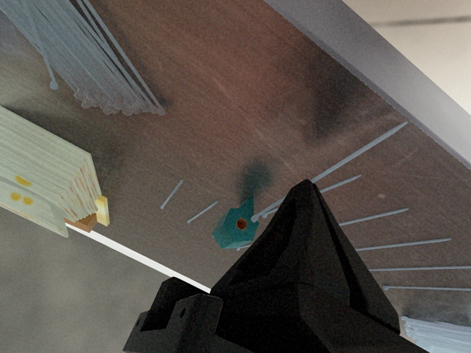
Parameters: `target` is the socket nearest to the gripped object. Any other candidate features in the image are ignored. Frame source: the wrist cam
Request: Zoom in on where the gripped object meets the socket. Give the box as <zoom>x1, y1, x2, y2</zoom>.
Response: <zoom>200, 170, 300, 270</zoom>
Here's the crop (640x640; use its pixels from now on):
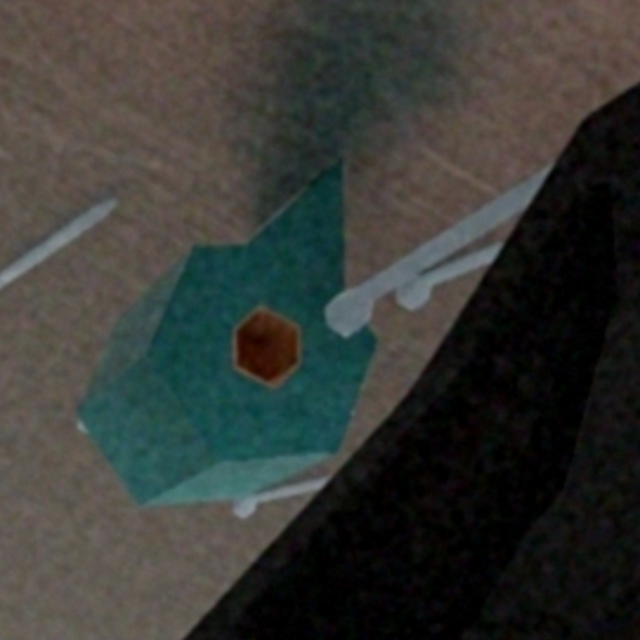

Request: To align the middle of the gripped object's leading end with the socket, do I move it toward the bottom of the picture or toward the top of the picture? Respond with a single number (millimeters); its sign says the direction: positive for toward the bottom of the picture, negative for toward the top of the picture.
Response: -3

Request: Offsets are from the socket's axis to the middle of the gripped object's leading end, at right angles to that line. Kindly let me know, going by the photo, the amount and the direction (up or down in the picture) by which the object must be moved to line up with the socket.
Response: Up, 3 mm

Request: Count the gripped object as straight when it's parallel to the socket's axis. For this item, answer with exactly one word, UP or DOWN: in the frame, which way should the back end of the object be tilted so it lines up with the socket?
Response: DOWN

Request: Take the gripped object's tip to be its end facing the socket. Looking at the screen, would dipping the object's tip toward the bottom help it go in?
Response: No

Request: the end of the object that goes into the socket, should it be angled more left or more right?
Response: right
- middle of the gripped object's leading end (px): (334, 321)
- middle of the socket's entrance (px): (267, 346)
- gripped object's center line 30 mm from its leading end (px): (501, 218)
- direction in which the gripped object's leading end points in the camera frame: [-0.52, 0.48, 0.71]
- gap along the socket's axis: 24 mm
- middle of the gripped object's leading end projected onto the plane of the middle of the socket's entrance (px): (264, 367)
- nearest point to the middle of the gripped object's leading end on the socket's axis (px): (336, 298)
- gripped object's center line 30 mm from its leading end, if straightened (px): (447, 246)
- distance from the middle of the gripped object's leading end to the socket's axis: 3 mm
